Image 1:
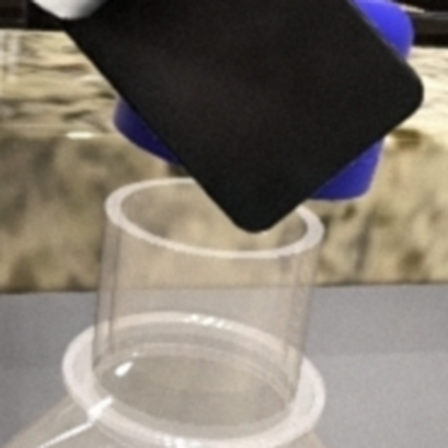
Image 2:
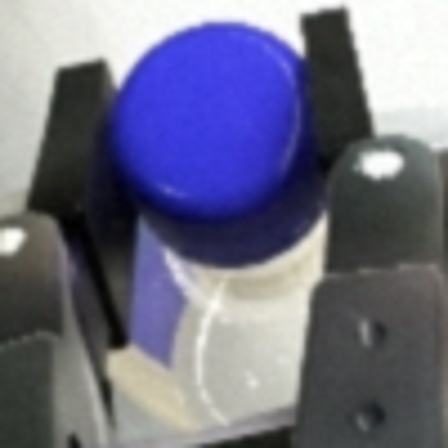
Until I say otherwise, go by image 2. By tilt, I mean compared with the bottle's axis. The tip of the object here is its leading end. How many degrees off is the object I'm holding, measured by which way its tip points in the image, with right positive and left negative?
4.2°

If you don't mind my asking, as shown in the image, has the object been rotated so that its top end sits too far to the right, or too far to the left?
Its top end sits 4.2° too far to the left.

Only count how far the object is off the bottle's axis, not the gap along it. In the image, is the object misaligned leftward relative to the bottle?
Yes

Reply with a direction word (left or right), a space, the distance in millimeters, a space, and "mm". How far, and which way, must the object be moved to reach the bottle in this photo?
right 1 mm

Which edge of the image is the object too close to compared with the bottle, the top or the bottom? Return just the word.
top

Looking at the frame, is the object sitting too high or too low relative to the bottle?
Too high

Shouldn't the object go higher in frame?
No

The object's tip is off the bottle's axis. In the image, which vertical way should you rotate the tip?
Up

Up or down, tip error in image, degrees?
Down 7.3°
